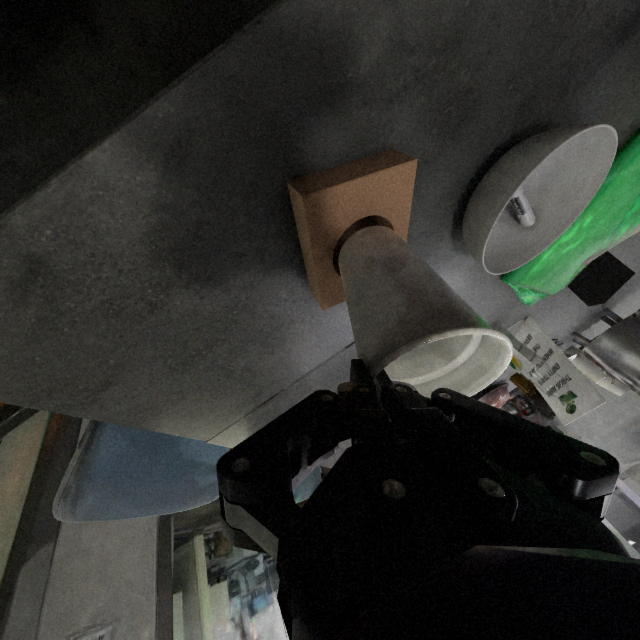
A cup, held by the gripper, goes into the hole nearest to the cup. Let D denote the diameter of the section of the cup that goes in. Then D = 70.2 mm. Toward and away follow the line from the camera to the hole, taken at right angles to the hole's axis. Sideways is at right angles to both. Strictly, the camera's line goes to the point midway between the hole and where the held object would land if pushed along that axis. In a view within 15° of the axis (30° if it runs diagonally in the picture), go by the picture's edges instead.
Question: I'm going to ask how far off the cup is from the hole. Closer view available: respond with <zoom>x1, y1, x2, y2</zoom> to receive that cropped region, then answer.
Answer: <zoom>270, 120, 590, 440</zoom>
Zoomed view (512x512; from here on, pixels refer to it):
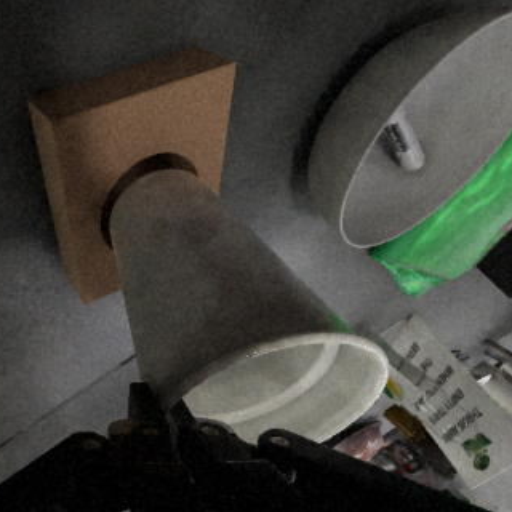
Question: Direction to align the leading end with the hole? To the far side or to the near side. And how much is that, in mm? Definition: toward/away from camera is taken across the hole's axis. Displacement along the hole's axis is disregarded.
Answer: 0 mm
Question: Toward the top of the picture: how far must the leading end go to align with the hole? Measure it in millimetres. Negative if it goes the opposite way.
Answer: 0
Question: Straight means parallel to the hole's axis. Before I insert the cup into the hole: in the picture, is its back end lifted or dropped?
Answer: Dropped
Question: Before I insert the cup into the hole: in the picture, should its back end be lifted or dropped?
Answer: Lifted
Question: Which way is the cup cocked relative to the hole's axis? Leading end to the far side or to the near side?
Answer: Far side
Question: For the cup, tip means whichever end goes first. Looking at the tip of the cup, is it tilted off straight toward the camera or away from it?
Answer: Away
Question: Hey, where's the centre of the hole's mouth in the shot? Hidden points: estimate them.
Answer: (151, 209)
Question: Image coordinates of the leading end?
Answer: (159, 217)
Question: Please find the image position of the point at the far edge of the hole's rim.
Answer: (177, 234)
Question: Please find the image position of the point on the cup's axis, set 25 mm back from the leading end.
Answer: (170, 239)
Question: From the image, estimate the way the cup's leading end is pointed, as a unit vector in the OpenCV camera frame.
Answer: [-0.14, -0.70, 0.70]
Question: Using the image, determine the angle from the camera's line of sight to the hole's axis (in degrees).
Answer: 44.6°
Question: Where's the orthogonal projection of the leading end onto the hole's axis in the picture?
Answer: (159, 217)
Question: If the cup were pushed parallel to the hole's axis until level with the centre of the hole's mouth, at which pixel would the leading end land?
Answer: (150, 209)
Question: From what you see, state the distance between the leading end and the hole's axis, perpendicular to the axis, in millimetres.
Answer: 0 mm
